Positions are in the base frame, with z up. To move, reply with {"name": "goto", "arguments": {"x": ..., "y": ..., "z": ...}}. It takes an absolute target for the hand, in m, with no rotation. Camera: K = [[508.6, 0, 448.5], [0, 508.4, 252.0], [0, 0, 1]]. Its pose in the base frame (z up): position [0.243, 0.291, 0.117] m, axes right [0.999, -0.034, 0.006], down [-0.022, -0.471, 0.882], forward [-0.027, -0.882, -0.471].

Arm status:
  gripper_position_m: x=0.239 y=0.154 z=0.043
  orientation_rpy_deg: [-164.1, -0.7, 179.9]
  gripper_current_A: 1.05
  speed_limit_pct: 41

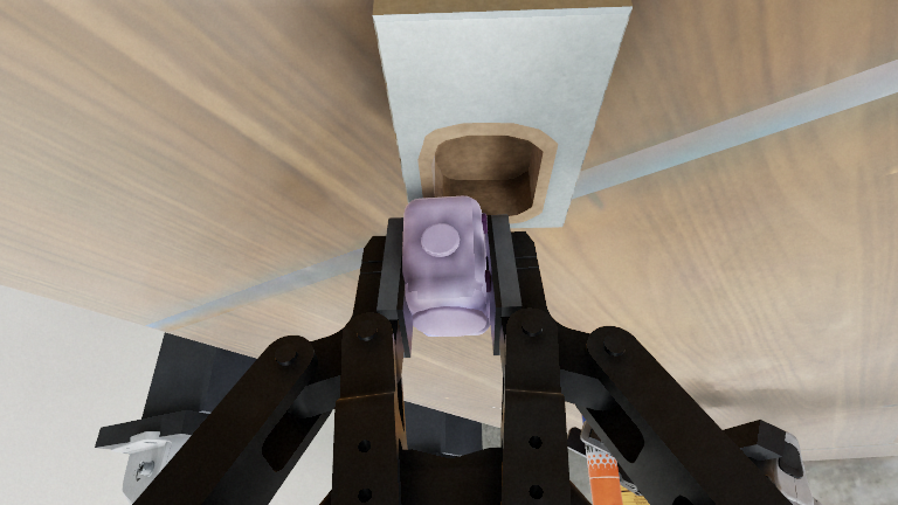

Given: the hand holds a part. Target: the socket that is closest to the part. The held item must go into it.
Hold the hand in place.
{"name": "goto", "arguments": {"x": 0.239, "y": 0.154, "z": 0.043}}

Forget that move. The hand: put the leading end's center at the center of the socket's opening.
{"name": "goto", "arguments": {"x": 0.250, "y": 0.169, "z": 0.039}}
